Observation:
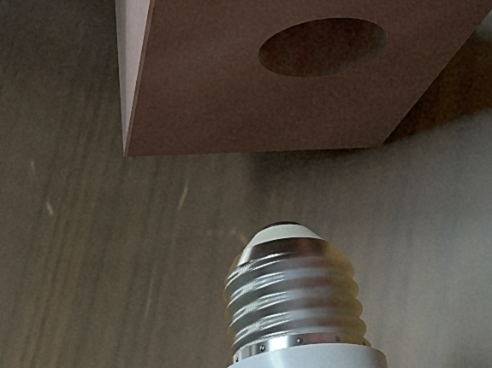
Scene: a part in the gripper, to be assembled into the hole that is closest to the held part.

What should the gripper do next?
Tilt the part's tail end 8° away from the camera, pivoting on its leading end. Shift the part 13.4 mm right and 6.8 mm towards the camera. Then guide it straight in.
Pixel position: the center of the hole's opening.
(322,49)
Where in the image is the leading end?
(280,227)
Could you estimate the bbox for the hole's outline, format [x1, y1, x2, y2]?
[257, 17, 387, 76]
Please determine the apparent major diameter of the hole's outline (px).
131
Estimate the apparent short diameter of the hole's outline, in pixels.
56
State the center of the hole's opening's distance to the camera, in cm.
19.4 cm
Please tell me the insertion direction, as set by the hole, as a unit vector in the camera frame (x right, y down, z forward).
[-0.09, -0.89, 0.45]
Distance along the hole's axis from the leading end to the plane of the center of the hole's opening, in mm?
33.6 mm
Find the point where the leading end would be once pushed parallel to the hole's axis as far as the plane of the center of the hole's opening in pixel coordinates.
(260,72)
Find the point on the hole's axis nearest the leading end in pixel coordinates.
(349,208)
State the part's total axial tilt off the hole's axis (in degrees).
8
